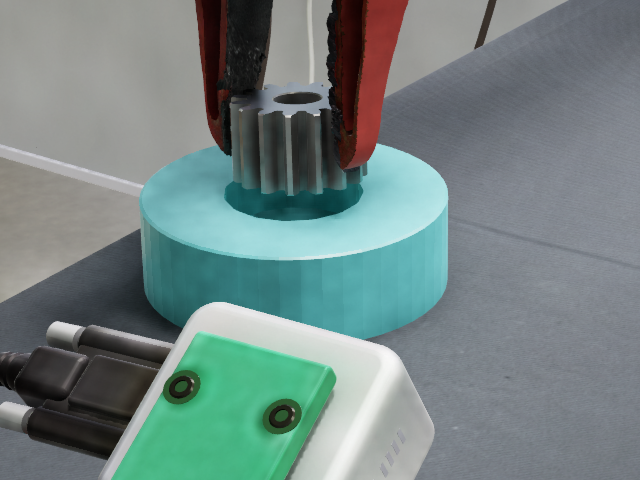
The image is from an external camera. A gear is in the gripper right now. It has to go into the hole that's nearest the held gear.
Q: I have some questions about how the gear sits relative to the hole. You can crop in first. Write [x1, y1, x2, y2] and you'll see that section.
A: [110, 30, 390, 310]
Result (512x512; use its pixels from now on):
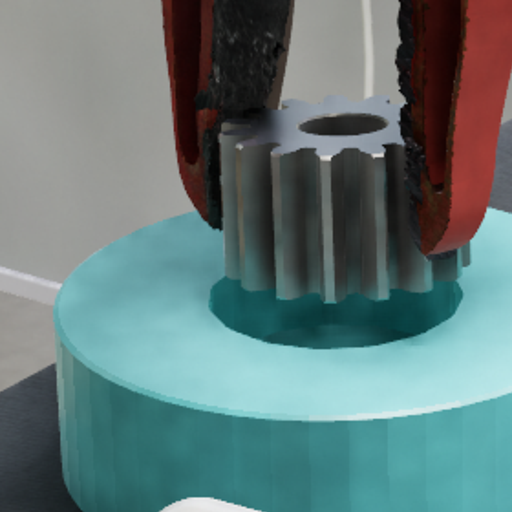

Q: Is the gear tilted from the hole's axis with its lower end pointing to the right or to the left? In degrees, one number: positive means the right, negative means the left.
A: 0

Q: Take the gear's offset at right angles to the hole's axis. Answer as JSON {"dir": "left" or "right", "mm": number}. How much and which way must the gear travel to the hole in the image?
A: {"dir": "left", "mm": 2.2}

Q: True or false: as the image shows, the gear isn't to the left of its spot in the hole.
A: True

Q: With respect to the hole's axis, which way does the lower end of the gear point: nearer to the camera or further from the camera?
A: Nearer

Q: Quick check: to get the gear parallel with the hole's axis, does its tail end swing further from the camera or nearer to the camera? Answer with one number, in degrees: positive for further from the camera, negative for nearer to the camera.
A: -7

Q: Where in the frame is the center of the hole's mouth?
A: [335, 296]

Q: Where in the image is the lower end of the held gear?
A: [347, 267]

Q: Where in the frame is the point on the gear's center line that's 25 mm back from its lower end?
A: [342, 126]

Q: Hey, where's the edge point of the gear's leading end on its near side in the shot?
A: [348, 303]

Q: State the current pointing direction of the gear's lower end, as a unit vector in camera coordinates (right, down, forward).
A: [0.03, 0.95, 0.31]

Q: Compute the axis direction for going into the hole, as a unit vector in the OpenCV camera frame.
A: [0.02, 0.91, 0.42]

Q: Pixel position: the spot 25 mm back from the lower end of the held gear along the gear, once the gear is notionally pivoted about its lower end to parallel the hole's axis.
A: [344, 131]

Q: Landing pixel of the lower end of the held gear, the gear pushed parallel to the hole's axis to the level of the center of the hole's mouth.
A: [348, 301]
